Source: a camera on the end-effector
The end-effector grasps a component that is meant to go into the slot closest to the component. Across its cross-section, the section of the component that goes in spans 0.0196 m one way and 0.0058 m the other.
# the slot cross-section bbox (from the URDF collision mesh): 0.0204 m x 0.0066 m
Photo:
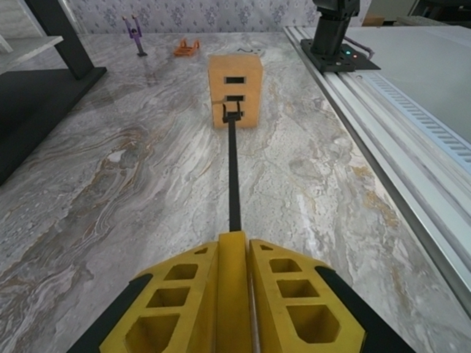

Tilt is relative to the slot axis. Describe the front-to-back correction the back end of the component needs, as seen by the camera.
Leaning away from the camera

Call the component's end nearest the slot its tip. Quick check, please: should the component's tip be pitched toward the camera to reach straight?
Yes

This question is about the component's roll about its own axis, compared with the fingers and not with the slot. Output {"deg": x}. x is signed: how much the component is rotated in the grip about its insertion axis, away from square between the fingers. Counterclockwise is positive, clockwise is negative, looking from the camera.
{"deg": 10.2}

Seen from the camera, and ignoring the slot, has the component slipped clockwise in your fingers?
No

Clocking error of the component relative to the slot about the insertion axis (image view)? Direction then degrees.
CCW 11.5 deg

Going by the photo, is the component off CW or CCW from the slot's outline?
It's off 11.5° CCW.

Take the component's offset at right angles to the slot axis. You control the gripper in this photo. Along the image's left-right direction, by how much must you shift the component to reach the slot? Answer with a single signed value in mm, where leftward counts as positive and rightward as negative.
-4.7 mm
